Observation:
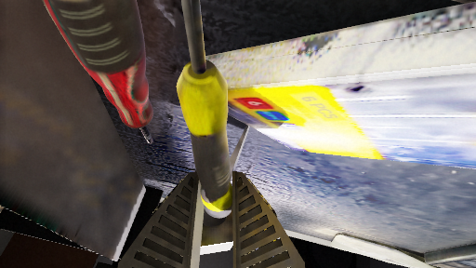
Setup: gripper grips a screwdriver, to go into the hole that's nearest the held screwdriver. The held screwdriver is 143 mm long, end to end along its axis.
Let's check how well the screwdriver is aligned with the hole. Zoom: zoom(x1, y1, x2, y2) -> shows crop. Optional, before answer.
zoom(170, 150, 280, 260)
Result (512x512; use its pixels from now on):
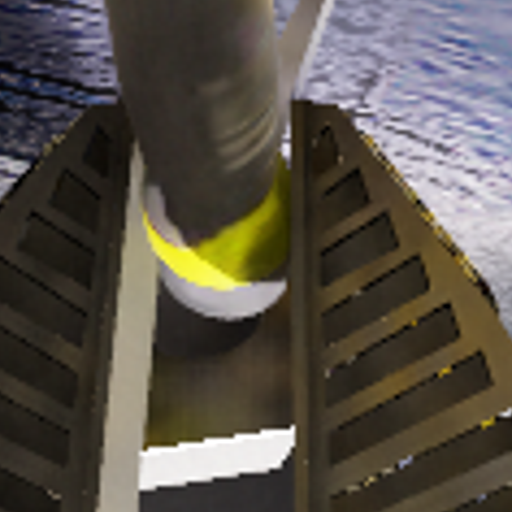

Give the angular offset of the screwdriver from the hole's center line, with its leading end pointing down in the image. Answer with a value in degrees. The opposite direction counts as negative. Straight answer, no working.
1

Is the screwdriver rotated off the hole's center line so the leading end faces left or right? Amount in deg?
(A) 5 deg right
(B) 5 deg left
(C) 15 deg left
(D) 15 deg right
A

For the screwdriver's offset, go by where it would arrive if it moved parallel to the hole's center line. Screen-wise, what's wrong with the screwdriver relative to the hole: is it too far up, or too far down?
It's too far up on the screen.

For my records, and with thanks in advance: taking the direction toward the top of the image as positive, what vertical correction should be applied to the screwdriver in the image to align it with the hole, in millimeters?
-2 mm

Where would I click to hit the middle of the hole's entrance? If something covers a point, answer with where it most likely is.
[190, 279]

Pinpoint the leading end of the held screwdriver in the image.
[225, 255]

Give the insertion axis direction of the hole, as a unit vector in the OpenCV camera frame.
[-0.11, 0.49, 0.86]

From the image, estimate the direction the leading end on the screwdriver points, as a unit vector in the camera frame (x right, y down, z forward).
[-0.02, 0.52, 0.86]

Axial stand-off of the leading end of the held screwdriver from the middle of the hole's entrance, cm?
Hard to tell when looking along the axis: probably 0 to 1.1 cm. A side view would help.

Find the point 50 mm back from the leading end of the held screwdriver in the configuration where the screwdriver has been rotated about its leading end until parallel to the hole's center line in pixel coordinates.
[260, 74]

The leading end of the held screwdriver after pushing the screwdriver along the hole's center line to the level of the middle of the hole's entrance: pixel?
[225, 258]
